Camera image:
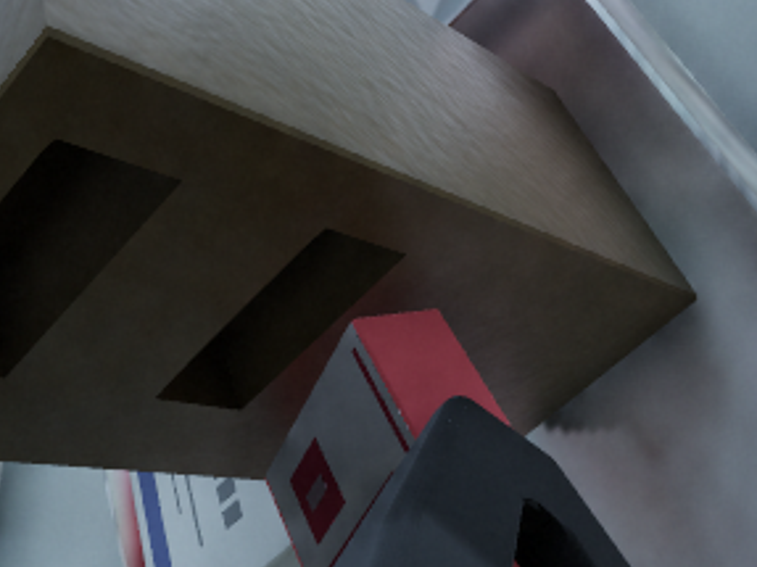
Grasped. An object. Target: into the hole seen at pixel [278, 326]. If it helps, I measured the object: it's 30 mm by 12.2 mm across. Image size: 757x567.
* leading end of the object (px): x=347, y=395
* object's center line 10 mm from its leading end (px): x=383, y=466
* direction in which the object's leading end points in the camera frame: [-0.45, -0.63, 0.63]
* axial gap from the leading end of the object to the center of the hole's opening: 4 mm
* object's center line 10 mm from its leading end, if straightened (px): x=374, y=470
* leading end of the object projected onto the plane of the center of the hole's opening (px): x=336, y=365
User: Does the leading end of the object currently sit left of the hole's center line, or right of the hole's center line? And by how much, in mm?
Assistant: right, 5 mm
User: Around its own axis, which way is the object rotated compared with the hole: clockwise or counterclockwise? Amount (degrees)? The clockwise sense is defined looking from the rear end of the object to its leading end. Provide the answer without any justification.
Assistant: counterclockwise, 18°
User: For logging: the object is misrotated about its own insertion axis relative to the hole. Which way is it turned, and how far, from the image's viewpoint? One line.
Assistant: counterclockwise 18 degrees
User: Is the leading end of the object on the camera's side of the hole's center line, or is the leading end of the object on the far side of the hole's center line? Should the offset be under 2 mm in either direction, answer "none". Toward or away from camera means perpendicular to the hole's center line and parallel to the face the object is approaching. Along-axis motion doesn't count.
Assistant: far side
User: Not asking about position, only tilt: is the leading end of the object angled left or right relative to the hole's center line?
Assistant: left
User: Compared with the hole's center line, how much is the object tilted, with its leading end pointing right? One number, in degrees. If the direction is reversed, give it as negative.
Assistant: -6
